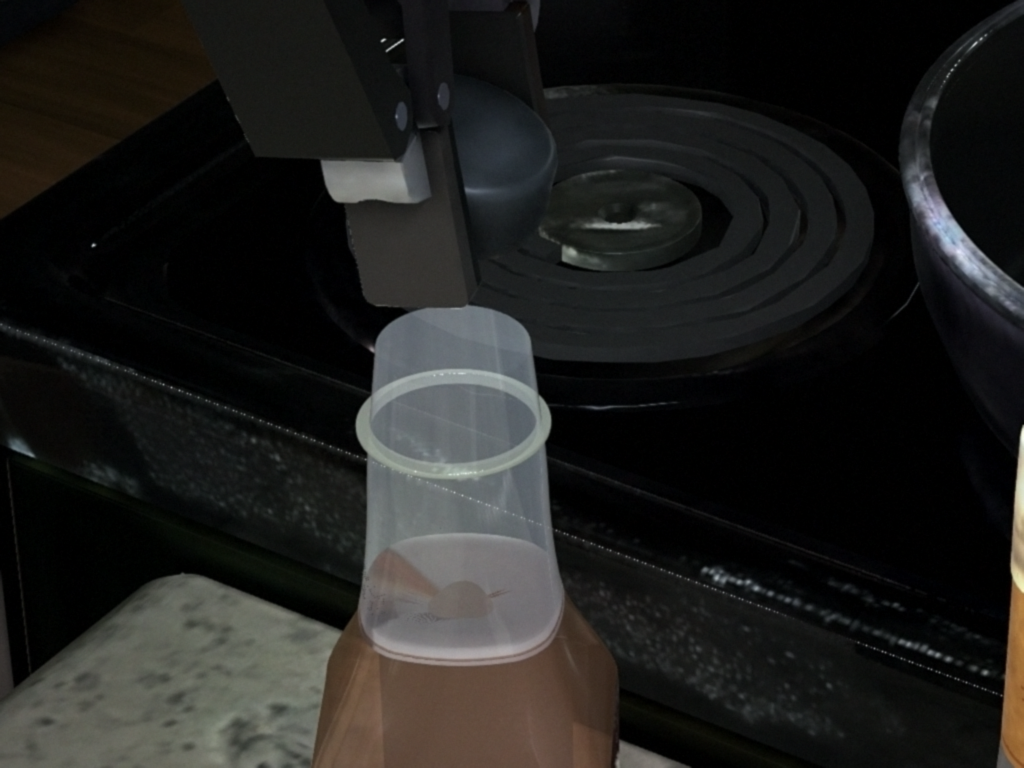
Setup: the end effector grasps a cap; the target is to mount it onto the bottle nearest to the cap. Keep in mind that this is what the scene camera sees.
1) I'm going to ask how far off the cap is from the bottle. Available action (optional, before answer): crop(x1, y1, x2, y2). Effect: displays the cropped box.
crop(240, 0, 730, 490)
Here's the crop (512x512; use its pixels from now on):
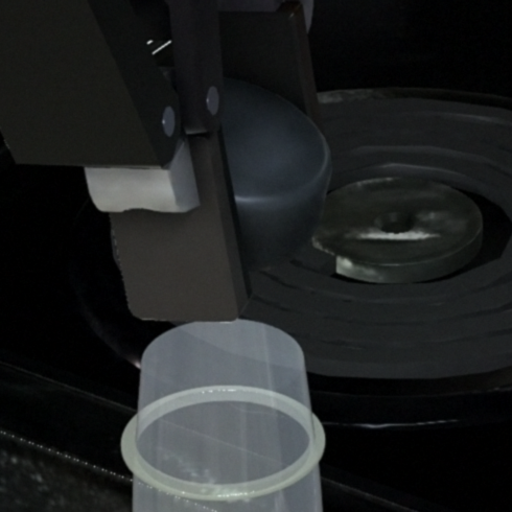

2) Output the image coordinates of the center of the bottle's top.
(222, 358)

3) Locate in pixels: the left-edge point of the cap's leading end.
(104, 184)

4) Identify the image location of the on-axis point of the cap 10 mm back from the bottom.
(223, 161)

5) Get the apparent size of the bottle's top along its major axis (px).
164

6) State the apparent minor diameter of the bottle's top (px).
86

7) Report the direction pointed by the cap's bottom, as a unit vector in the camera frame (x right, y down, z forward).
[-0.25, 0.74, 0.62]

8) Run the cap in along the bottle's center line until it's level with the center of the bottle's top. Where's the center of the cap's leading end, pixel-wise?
(215, 366)

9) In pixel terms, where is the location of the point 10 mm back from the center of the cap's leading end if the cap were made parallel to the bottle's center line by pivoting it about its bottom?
(208, 156)

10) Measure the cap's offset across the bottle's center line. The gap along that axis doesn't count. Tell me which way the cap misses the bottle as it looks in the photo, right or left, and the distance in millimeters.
Left, 1.3 millimeters

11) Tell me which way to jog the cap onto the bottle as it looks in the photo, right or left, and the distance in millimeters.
Right, 1.3 millimeters

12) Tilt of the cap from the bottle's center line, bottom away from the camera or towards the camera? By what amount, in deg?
8° away

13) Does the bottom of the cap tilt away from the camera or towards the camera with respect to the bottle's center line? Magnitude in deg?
8° away

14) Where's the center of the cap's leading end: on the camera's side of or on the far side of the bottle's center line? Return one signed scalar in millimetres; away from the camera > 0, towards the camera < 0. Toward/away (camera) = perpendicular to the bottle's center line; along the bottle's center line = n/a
-2.6
